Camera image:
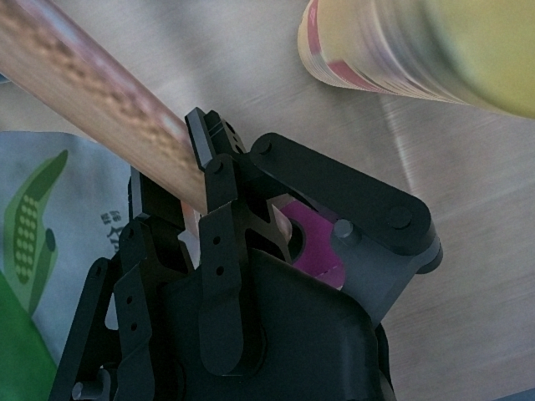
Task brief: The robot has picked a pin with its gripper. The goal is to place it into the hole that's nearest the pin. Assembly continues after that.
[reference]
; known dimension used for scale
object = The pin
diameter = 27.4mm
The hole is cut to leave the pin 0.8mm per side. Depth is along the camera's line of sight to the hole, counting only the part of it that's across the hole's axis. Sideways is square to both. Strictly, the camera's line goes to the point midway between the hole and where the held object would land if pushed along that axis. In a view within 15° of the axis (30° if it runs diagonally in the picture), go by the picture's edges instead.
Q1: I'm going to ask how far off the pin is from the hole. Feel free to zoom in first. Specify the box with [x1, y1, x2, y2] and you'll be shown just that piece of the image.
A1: [170, 100, 350, 280]
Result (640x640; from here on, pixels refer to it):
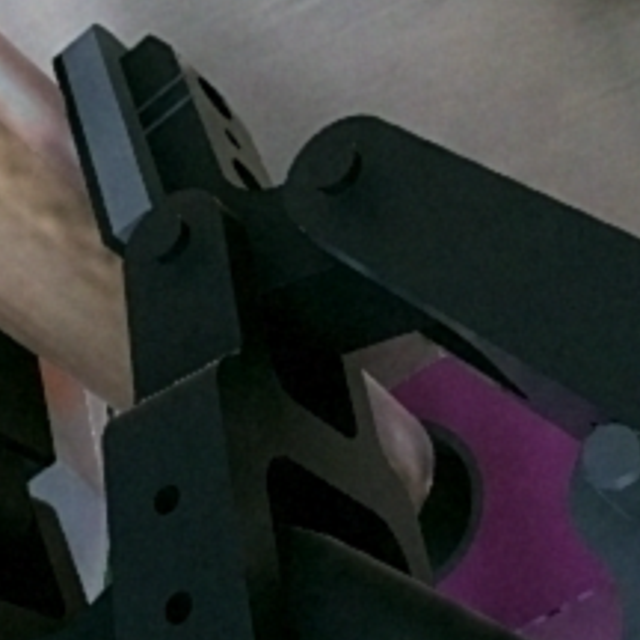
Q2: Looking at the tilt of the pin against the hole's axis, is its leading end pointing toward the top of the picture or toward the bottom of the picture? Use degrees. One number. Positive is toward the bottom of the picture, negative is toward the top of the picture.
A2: 1
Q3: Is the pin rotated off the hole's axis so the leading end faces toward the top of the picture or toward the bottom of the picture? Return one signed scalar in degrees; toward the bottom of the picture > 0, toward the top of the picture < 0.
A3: 1
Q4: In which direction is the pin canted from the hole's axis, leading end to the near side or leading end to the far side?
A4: Near side
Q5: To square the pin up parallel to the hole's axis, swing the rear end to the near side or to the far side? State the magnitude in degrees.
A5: Near side, 10 degrees
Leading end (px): [366, 485]
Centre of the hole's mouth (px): [393, 507]
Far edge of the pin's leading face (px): [322, 451]
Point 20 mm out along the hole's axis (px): [340, 465]
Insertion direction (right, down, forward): [0.46, 0.44, 0.77]
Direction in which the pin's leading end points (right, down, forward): [0.56, 0.52, 0.65]
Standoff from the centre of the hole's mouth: 0.98 cm
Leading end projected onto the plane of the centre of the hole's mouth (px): [391, 505]
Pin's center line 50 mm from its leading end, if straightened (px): [198, 354]
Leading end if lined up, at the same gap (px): [368, 487]
